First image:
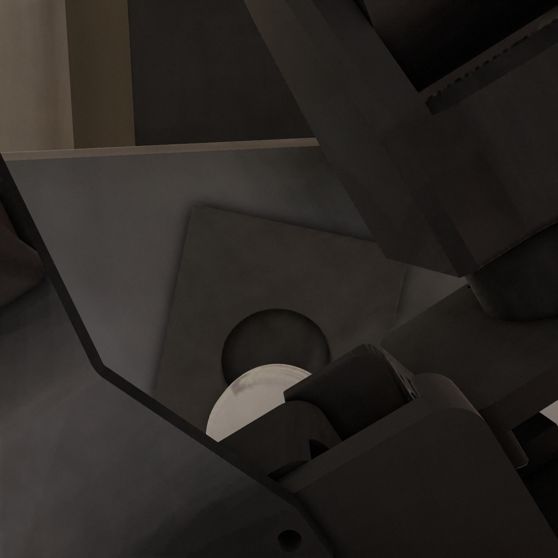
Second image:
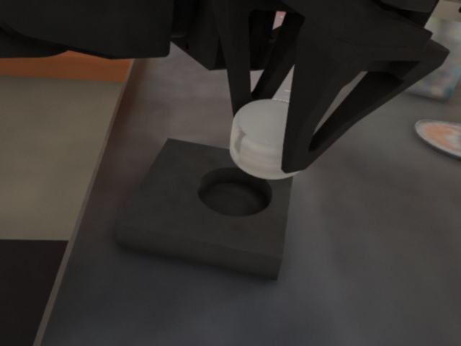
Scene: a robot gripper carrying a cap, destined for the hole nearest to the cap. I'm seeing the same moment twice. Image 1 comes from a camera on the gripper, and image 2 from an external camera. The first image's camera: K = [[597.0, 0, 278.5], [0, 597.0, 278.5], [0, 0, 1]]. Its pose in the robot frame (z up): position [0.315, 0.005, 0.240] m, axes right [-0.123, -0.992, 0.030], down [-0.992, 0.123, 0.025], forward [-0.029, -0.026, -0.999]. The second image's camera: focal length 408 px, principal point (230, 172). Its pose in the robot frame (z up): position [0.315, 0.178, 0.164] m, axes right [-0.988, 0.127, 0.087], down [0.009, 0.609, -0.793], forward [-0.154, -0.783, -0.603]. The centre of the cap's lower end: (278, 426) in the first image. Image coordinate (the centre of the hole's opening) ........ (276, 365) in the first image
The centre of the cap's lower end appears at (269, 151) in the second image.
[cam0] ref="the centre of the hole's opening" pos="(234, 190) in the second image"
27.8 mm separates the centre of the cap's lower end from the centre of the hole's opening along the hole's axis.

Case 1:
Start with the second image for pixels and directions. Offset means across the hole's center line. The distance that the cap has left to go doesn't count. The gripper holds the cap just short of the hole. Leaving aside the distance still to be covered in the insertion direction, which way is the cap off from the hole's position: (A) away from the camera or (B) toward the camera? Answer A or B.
A

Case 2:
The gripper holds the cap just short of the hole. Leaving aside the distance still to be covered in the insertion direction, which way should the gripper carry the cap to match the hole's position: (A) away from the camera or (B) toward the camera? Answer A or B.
B

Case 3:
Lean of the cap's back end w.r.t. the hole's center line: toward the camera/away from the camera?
Toward

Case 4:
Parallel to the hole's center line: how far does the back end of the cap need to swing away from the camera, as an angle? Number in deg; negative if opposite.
10

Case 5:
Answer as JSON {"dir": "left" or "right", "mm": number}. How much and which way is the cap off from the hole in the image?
{"dir": "right", "mm": 15.4}

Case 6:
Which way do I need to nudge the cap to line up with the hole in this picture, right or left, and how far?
Left, 15.4 mm

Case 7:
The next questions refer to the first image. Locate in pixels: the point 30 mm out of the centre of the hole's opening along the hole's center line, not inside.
(279, 381)

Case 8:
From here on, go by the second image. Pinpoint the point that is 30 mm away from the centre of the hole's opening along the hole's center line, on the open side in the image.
(240, 146)

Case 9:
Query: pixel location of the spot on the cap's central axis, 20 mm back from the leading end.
(273, 122)

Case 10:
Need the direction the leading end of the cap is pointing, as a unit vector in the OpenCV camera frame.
[-0.04, 0.68, 0.73]

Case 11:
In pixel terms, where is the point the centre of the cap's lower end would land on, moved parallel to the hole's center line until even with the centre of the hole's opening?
(262, 191)

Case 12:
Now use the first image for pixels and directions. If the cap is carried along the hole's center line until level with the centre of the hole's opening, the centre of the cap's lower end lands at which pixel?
(276, 406)
